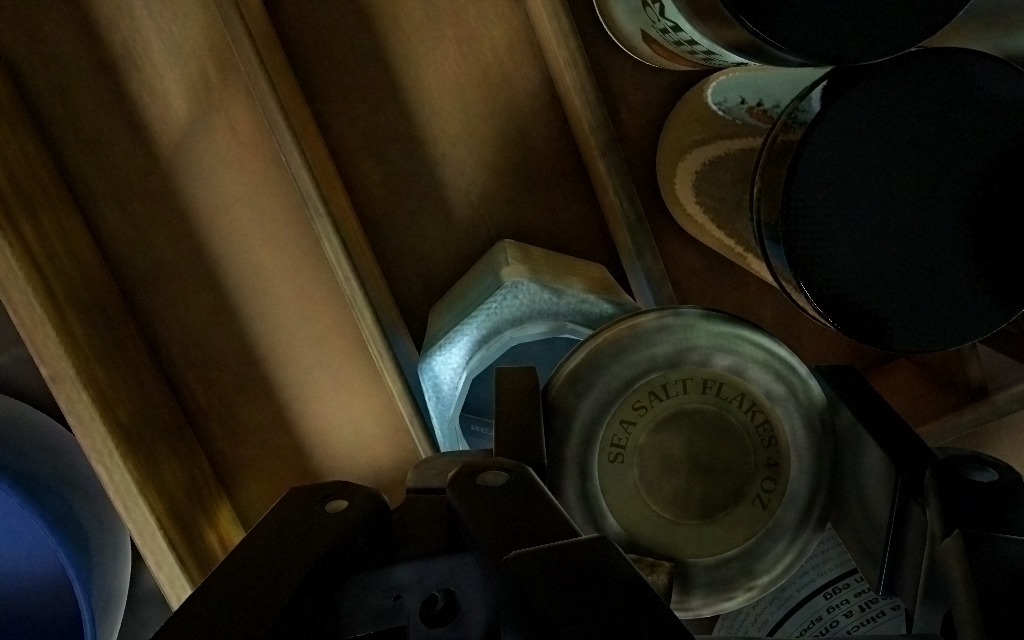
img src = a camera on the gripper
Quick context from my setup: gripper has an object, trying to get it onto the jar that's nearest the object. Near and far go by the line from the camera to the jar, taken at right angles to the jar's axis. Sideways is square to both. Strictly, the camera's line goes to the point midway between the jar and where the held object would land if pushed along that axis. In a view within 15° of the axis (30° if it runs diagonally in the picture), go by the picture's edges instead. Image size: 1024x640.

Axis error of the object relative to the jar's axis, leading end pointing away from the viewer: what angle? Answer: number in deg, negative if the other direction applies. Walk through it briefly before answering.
If it were straight, the object would be seen about 25° from end-on
It's seen about 17° from end-on
Its back end leans 25 - 17 = 8° toward the viewer, so its leading end points away from the viewer
=> 8
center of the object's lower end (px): (678, 458)
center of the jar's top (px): (557, 433)
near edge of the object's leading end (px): (613, 319)
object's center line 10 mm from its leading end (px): (691, 472)
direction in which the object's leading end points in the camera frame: [-0.04, -0.08, 1.00]
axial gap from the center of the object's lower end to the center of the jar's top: 31.9 mm
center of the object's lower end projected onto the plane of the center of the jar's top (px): (640, 398)
